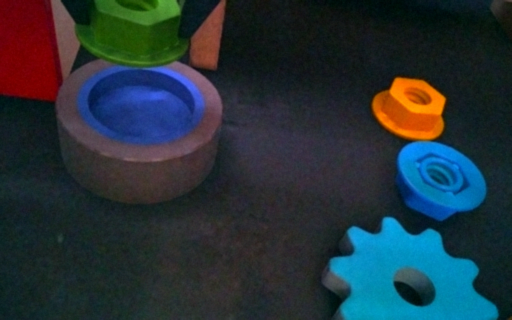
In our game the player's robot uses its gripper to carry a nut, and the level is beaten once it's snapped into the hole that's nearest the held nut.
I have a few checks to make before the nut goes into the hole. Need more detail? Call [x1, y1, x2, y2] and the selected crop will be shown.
[20, 0, 260, 240]
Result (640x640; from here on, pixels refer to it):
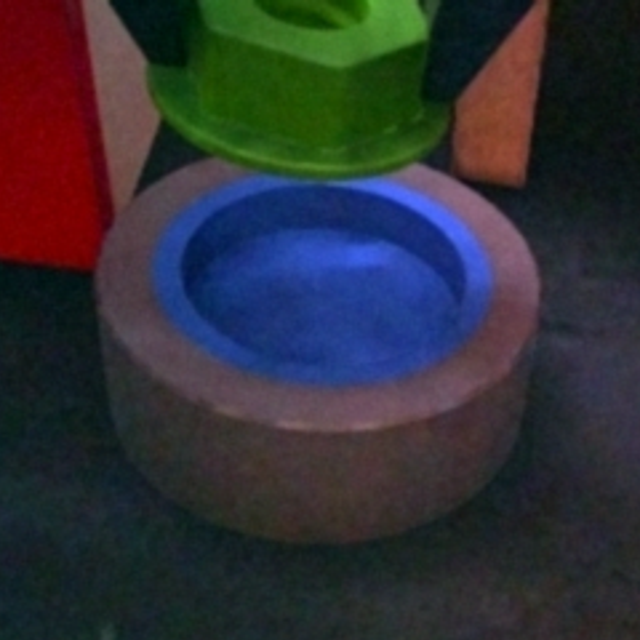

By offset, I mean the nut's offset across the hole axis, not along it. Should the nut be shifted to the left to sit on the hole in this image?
No

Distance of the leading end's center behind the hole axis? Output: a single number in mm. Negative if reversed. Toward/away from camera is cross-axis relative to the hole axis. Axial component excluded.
3.1

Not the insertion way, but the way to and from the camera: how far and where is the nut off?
3.1 mm too far from the camera

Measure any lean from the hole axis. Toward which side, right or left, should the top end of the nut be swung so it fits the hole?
left
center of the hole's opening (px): (327, 268)
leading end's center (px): (302, 95)
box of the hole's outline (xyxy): [181, 185, 466, 365]
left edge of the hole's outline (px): (181, 261)
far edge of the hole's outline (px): (328, 185)
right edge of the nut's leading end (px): (448, 114)
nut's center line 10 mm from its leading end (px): (309, 18)
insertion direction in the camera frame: [-0.19, 0.68, 0.70]
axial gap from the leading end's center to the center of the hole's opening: 23.8 mm
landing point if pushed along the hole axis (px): (300, 252)
